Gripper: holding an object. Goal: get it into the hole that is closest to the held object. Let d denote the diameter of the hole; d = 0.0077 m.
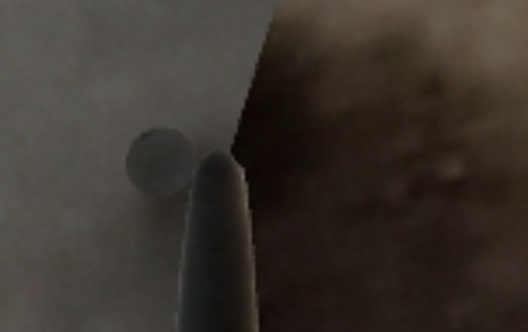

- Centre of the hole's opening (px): (161, 162)
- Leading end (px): (218, 163)
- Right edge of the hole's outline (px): (196, 160)
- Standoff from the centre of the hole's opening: 0.09 cm
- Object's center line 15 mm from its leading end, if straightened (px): (251, 210)
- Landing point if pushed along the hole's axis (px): (216, 161)

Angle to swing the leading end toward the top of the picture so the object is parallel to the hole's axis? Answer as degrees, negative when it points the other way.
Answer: -11

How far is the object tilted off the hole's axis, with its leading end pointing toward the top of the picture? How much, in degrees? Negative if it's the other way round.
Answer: 11

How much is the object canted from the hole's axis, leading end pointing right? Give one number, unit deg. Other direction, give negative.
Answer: 12

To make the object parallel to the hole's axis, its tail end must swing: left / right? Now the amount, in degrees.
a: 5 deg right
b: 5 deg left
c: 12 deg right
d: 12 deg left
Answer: c
